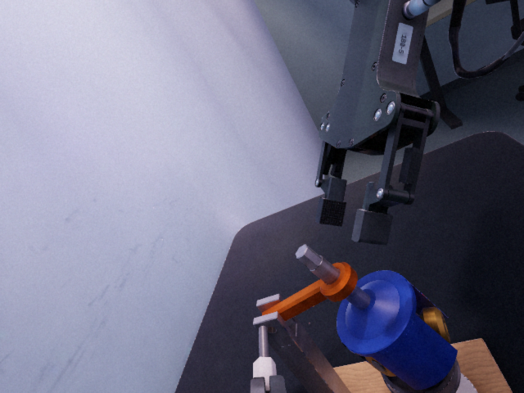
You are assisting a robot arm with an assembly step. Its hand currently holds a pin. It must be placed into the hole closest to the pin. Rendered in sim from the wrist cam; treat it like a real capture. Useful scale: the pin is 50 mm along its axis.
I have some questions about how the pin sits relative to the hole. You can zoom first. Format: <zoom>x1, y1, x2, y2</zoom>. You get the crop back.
<zoom>220, 290, 320, 390</zoom>
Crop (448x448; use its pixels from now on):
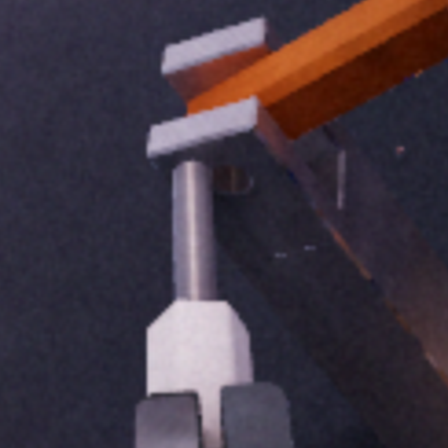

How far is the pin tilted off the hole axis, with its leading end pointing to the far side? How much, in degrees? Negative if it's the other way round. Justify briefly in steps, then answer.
If it were straight, the pin would be seen about 54° from end-on
It's seen about 46° from end-on
Its back end leans 54 - 46 = 8° to the near side, so its leading end points to the far side
Answer: 8

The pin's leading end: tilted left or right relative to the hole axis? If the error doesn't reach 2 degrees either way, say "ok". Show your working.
Leading end at (191, 171)
30 mm back along its center line: (198, 342)
If it were straight, that would be at (163, 358)
The difference has a component of 32.4 px right
At about 7.27 px/mm, that's 32.4 / 7.27 = 4.5 mm
Its back end leans asin(4.5 / 30) = 9° that way, so its leading end points left
Answer: Left
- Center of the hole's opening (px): (229, 180)
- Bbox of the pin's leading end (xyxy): [172, 156, 210, 185]
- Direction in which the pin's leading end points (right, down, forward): [-0.03, -0.39, 0.92]
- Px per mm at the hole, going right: 6.3
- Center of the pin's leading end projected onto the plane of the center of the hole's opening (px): (193, 161)
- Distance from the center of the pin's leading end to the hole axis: 6.8 mm
